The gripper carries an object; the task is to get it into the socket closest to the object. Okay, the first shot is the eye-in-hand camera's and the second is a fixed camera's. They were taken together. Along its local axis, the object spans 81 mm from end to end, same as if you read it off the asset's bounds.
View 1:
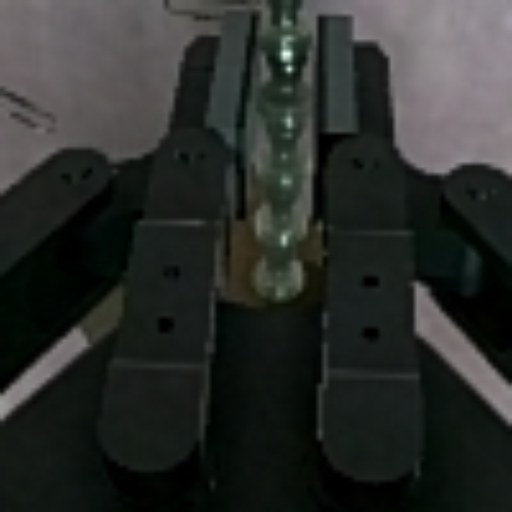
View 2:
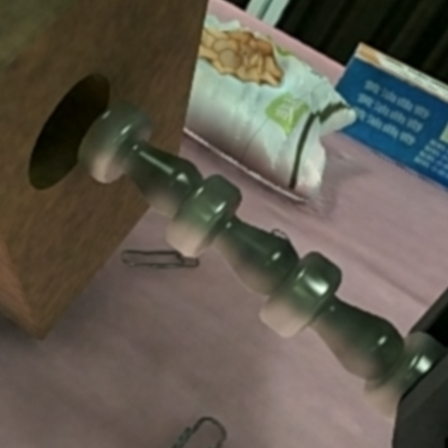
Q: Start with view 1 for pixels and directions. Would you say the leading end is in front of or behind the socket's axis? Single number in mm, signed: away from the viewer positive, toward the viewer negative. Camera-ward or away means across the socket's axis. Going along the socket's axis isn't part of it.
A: -0.1
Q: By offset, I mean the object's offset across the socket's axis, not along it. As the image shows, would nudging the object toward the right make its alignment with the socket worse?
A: No
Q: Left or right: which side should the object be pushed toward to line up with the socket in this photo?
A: right
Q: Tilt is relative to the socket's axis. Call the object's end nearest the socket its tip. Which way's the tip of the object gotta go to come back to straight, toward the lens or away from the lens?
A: Away
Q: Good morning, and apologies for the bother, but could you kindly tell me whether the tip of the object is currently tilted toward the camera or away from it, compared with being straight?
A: Toward
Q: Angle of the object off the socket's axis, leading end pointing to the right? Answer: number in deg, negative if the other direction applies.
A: -1
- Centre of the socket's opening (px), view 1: (301, 289)
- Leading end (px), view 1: (278, 285)
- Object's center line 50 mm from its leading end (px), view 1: (282, 108)
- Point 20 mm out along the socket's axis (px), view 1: (302, 231)
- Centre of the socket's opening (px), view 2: (70, 133)
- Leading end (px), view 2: (101, 131)
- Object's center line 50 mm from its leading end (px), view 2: (404, 363)
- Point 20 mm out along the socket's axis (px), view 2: (195, 211)
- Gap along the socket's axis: 1.8 mm
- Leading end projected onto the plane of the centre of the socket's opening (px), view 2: (91, 125)
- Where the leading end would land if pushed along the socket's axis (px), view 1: (278, 289)
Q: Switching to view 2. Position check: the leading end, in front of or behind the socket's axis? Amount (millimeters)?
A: Behind, 4.8 mm
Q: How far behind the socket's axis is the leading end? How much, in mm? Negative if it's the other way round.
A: 4.8
